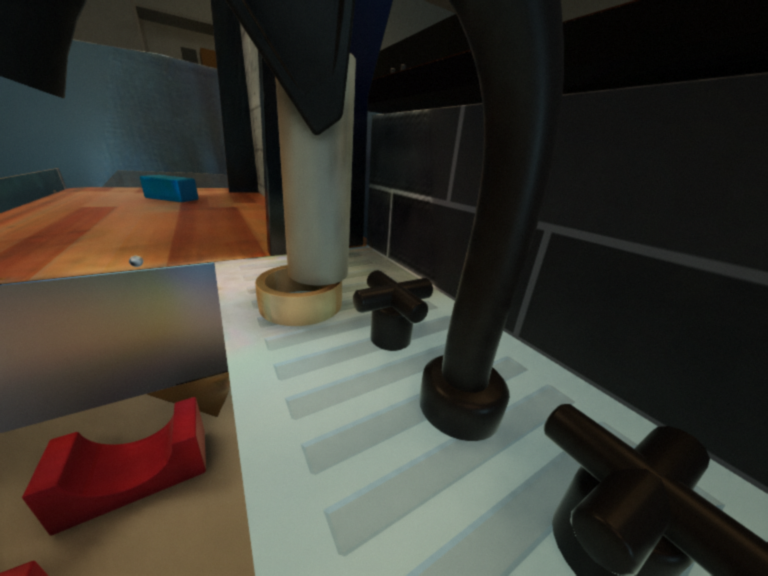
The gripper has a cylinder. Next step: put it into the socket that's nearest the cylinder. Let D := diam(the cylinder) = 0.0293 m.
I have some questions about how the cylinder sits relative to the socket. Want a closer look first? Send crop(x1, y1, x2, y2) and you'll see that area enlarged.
crop(200, 100, 460, 360)
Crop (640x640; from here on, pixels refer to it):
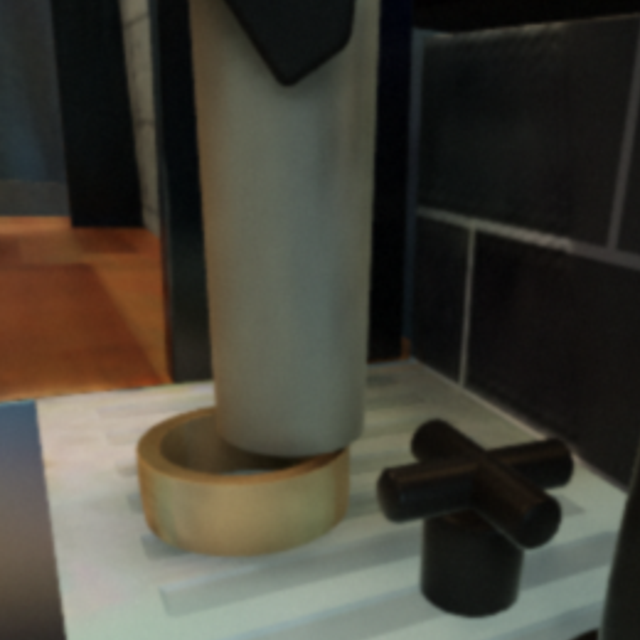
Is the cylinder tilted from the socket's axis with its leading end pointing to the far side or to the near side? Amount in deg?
far side, 1°
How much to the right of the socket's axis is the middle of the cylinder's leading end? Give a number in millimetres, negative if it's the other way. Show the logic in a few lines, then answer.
Leading end at (292, 426), socket at (246, 438)
Gap along the axis ≈ 1.4 mm
Pushed straight in, it lands at (292, 432)
Its miss has a component of 46.2 px right
Scale that way ≈ 5.1 px/mm
Offset = 46.2 / 5.1 = 9.1 mm
Answer: 9.1
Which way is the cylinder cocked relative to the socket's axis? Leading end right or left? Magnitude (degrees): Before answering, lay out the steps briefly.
Leading end at (292, 426)
50 mm back along its center line: (288, 161)
If it were straight, that would be at (283, 161)
The difference has a component of 5.0 px right
At about 5.92 px/mm, that's 5.0 / 5.92 = 0.8 mm
Its upper end leans asin(0.8 / 50) = 1° that way, so its leading end points left
Answer: left, 1°
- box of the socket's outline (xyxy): [159, 409, 328, 474]
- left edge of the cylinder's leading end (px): (216, 427)
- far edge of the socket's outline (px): (247, 409)
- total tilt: 2°
